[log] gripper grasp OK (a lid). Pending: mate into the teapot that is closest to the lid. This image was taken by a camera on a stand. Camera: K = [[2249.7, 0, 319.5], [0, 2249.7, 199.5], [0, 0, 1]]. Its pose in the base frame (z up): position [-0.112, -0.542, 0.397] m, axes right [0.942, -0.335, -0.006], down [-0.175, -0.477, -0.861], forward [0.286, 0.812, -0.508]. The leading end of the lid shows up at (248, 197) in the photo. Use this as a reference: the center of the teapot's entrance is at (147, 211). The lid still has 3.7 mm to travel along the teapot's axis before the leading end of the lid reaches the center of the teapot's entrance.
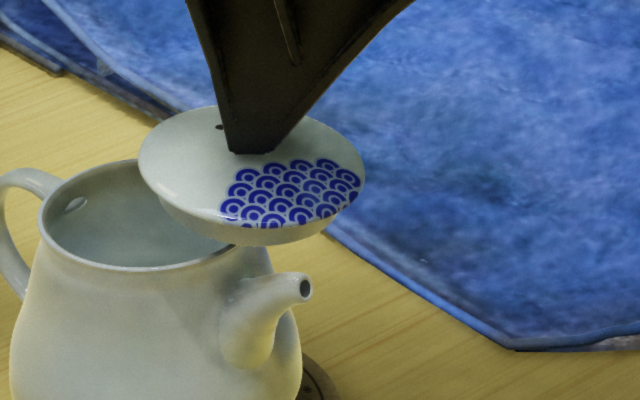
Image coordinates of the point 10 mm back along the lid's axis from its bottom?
(251, 167)
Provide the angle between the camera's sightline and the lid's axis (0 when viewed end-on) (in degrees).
57 degrees
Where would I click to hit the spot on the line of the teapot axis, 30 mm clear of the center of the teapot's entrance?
(142, 117)
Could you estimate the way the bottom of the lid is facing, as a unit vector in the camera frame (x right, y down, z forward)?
[-0.10, 0.84, 0.54]
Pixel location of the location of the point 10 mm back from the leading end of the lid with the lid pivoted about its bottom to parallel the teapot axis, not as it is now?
(247, 166)
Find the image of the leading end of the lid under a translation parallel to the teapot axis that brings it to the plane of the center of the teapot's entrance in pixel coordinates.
(249, 208)
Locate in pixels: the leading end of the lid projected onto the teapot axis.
(147, 199)
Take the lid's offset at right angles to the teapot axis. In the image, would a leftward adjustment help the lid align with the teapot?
Yes
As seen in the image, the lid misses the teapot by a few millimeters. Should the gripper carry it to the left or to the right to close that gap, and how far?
To the left, 28.5 mm
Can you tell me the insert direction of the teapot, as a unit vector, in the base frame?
[0.00, 0.00, -1.00]
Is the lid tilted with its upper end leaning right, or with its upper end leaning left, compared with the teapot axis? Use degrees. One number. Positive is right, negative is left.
6
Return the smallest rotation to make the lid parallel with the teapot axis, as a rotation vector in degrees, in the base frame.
[-4, -5, 0]
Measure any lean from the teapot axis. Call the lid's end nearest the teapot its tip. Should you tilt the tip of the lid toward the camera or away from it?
toward
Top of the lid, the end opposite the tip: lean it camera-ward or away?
Away
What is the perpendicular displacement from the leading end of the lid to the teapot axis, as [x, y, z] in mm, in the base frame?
[-27.2, 8.4, 0.0]
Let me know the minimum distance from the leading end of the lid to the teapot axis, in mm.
28.5 mm
